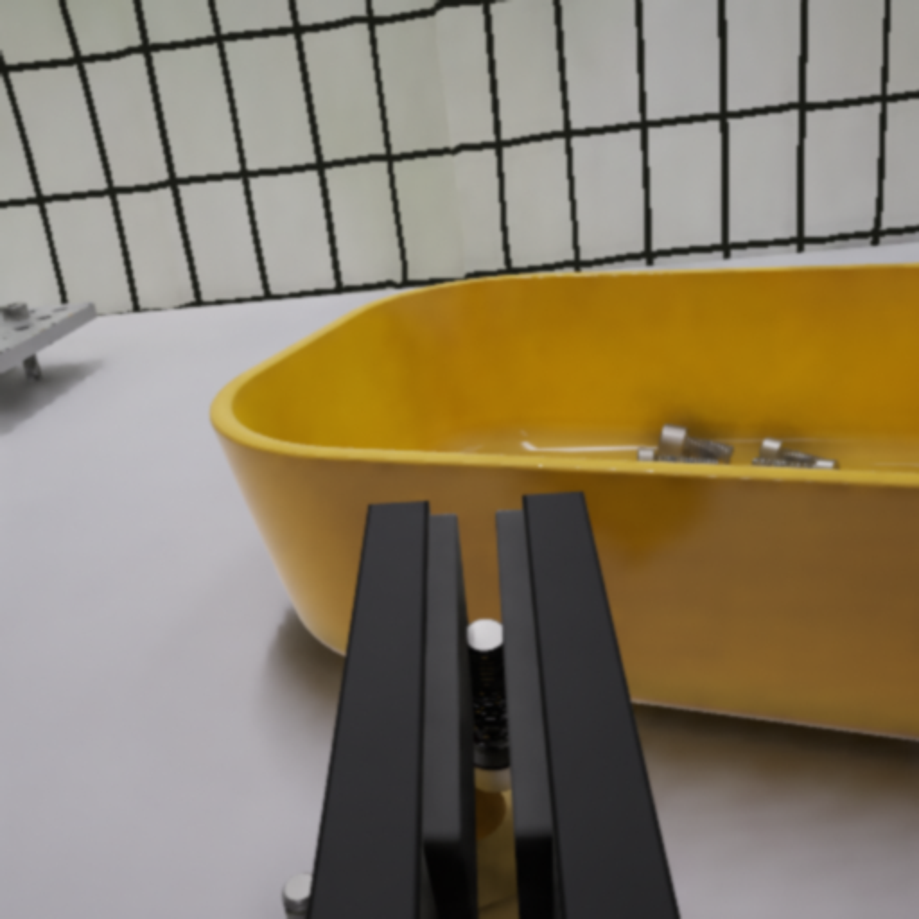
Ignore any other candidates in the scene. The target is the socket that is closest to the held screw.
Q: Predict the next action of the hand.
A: Tilt the held screw's upper end 14.5 degrees away from the camera, pivoting on its leading end. Shift the held screw 5.0 mm left and 1.9 mm away from the camera. Then push it straight in.
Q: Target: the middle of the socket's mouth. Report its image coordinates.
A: (464, 809)
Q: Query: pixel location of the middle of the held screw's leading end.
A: (495, 761)
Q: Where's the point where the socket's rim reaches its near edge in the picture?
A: (467, 842)
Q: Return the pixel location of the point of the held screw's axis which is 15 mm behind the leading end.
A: (489, 692)
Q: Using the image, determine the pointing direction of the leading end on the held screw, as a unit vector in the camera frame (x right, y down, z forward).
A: [0.07, 0.79, 0.61]
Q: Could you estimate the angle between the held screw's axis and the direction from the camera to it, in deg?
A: 32.9 degrees
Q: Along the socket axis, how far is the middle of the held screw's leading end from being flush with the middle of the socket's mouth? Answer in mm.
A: 9.8 mm
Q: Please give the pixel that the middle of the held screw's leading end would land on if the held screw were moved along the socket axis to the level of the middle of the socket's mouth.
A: (500, 815)
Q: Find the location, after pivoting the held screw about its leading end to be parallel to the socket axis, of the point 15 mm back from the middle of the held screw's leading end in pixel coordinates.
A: (485, 671)
